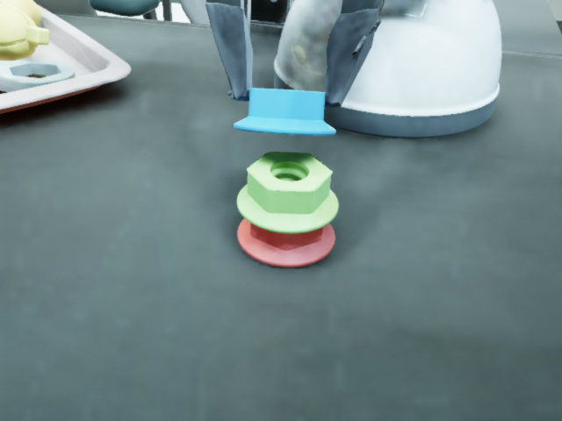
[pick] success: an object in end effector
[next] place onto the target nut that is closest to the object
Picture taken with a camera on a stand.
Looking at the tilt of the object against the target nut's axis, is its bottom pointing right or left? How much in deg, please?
0°
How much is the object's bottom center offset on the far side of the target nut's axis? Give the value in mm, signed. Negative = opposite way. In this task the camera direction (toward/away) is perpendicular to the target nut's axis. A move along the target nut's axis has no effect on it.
12.8
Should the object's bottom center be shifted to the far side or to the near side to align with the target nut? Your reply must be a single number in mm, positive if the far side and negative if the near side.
-12.8
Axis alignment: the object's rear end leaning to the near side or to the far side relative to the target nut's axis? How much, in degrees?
Far side, 23°
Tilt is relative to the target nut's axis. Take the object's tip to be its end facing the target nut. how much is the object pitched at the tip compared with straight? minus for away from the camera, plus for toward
+23°
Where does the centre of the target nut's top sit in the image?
(289, 170)
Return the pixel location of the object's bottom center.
(284, 131)
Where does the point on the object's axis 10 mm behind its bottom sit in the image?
(286, 101)
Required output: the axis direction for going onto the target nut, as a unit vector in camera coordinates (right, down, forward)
[-0.05, 0.83, 0.56]
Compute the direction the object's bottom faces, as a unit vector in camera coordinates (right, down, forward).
[-0.06, 0.98, 0.20]
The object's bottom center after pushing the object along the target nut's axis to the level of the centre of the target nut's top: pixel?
(283, 151)
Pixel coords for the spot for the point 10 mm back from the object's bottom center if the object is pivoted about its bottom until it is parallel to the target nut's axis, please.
(286, 103)
